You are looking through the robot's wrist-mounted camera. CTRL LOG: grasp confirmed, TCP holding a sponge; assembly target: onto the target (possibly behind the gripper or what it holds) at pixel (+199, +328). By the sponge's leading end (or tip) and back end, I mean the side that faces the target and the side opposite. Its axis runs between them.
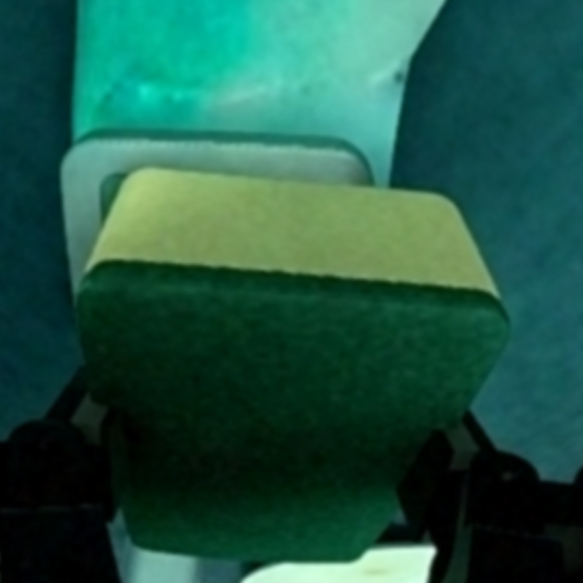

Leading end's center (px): [268, 368]
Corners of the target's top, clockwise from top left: [38, 127], [382, 156], [304, 446], [94, 422]
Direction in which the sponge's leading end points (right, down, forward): [0.07, -0.56, 0.83]
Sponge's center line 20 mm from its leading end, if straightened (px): [265, 438]
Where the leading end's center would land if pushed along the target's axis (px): [269, 340]
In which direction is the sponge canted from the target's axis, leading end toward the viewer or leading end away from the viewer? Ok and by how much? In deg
Away, 0.2°
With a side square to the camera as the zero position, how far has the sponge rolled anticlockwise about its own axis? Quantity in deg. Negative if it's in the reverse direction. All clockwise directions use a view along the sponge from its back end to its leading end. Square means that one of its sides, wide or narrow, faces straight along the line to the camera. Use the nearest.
-4.8
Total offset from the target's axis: 18 mm
